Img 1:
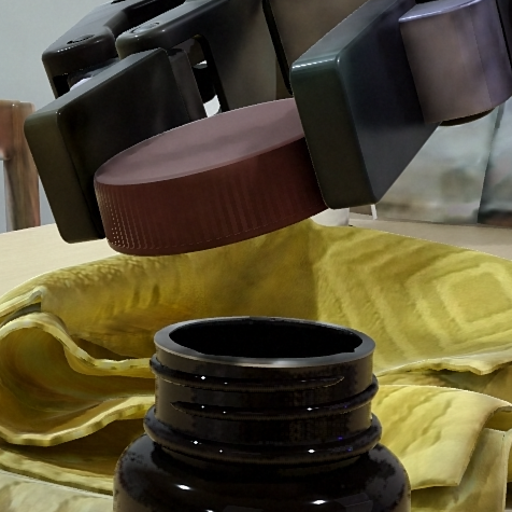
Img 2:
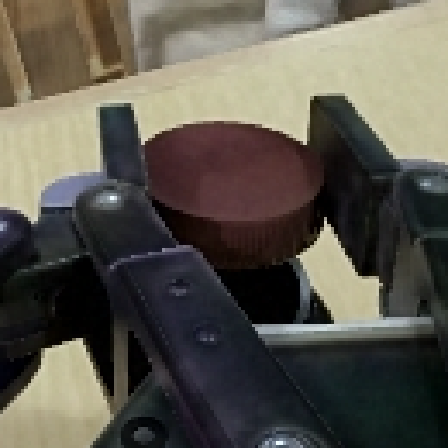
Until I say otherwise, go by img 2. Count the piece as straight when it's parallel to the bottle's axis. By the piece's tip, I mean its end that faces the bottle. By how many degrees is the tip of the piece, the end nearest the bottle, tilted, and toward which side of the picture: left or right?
10° to the left

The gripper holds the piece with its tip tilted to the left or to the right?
The tip is tilted to the left.

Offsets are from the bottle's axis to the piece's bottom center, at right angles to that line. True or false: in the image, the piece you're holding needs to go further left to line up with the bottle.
True

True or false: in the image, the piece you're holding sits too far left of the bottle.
False

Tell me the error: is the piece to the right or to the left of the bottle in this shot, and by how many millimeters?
To the right, 2 millimeters

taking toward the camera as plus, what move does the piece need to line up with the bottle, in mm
+6 mm

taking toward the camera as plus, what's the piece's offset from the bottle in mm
-6 mm

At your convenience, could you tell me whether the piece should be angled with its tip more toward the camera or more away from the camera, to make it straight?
Away

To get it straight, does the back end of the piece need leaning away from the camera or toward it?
Toward the camera
